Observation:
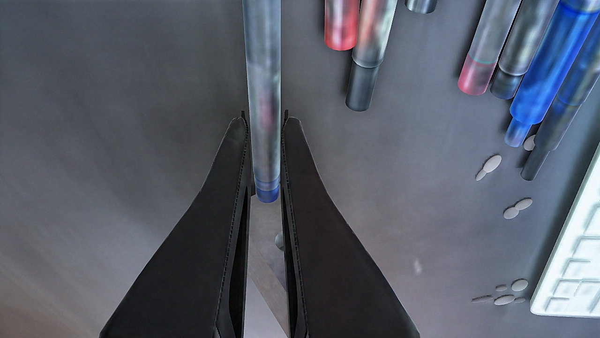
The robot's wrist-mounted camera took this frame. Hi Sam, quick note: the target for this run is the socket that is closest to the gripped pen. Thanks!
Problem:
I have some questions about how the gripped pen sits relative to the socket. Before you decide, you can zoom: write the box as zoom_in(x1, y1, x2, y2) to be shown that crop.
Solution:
zoom_in(200, 100, 390, 290)
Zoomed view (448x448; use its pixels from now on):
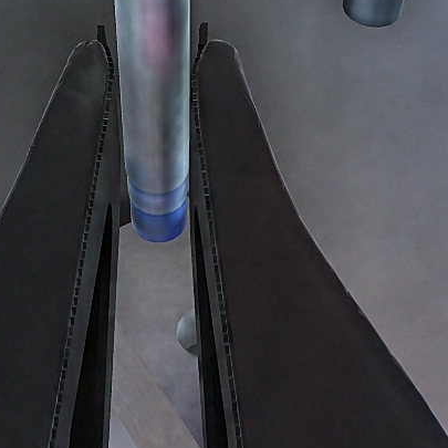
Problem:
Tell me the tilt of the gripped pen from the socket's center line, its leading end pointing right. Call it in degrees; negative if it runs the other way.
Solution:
0
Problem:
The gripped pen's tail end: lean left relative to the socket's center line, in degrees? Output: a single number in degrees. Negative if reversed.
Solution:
0
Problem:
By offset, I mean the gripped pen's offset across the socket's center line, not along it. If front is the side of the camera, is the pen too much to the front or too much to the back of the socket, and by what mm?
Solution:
Too much to the back, 4.0 mm.
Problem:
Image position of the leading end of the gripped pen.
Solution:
(159, 222)
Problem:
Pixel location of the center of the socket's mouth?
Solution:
(207, 331)
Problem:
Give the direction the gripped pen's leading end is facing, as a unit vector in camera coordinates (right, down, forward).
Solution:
[-0.03, 0.64, 0.77]
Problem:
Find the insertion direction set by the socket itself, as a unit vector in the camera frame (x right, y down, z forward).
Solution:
[-0.03, 0.64, 0.76]
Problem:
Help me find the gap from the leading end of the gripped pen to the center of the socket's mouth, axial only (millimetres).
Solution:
21.8
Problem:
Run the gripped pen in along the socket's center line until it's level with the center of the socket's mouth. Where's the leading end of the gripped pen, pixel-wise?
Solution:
(161, 309)
